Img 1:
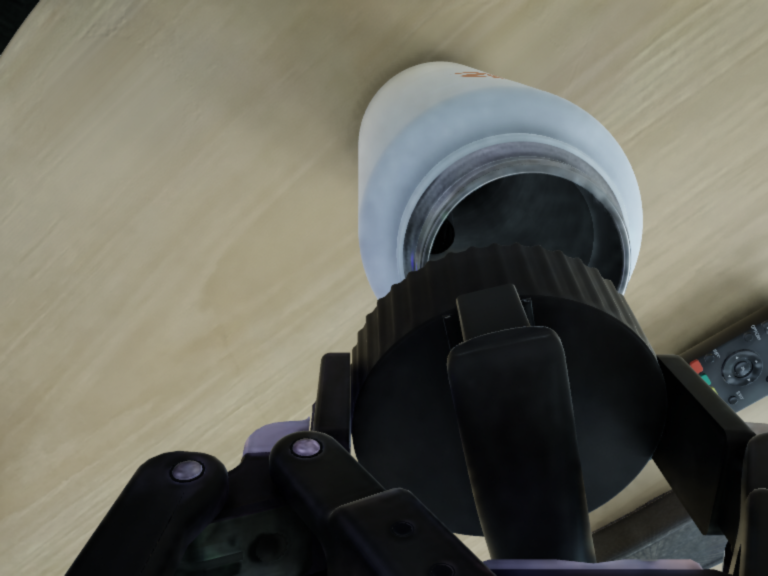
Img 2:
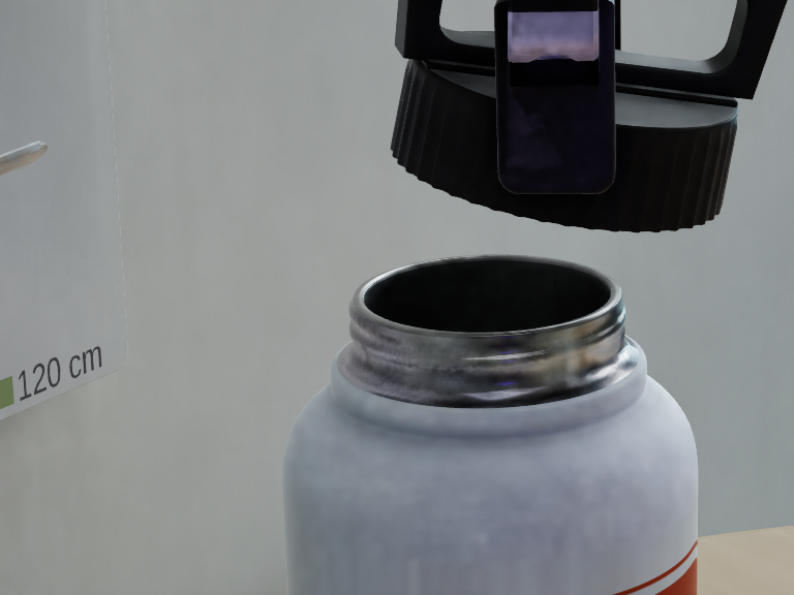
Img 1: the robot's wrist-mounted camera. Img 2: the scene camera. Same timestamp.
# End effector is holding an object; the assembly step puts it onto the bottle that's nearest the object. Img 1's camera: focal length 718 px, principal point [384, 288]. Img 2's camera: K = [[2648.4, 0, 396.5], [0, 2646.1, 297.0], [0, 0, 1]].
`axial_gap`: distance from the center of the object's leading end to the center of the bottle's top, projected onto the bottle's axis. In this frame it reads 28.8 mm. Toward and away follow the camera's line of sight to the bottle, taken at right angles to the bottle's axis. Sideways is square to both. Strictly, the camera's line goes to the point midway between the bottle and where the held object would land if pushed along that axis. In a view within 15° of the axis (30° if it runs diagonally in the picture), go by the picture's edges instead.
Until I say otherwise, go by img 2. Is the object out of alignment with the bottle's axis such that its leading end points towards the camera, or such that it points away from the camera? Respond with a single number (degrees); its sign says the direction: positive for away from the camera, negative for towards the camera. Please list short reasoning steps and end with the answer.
Leading end at [555, 177]
10 mm back along its center line: [564, 130]
If it were straight, that would be at [555, 129]
The difference has a component of 0.2 px towards the camera
At about 1.18 px/mm, that's 0.2 / 1.18 = 0.2 mm
Its back end leans asin(0.2 / 10) = 1° that way, so its leading end points away from the camera
So: 1

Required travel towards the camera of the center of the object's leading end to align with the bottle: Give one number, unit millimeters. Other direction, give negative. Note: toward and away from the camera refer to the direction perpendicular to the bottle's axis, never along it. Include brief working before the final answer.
Img 2: leading end at [555, 177], bottle at [486, 291]
Img 1: leading end at [493, 369], bottle at [526, 270]
Let g be the gap along the axis, d the offset away from img 2's camera, and s the offset to the right in img 2
s ≈ 14.7 mm
In img 2 it looks 23.3 mm out along the axis: 0.95 g + 0.3 d = 23.3
In img 1 it looks -19.7 mm across the axis (right is positive): 0.83 d - 0.56 s = -19.7
Solving: g = 28.9 mm, d = -13.8 mm
So: -13.8

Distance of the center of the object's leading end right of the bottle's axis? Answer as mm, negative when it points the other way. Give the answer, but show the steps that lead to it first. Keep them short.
Leading end at [555, 177], bottle at [486, 291]
Gap along the axis ≈ 28.8 mm
Pushed straight on, it lands at [556, 310]
Its miss has a component of 69.9 px right
Scale that way ≈ 4.74 px/mm
Offset = 69.9 / 4.74 = 14.7 mm
So: 14.7
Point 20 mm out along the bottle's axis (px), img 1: [544, 296]
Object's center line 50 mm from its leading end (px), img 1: [537, 540]
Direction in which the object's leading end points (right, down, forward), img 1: [-0.02, -0.51, 0.86]
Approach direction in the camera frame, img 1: [-0.04, -0.34, 0.94]
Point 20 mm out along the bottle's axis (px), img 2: [485, 201]
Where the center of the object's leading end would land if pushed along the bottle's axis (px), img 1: [475, 323]

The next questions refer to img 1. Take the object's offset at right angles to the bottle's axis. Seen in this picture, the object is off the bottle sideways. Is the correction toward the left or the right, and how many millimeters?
Toward the right, 19.0 mm

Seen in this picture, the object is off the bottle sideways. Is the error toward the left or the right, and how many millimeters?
Toward the left, 19.0 mm

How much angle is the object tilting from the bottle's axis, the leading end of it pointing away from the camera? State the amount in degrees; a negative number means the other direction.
-10

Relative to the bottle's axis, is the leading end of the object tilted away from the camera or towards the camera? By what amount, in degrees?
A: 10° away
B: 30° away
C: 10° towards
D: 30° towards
C
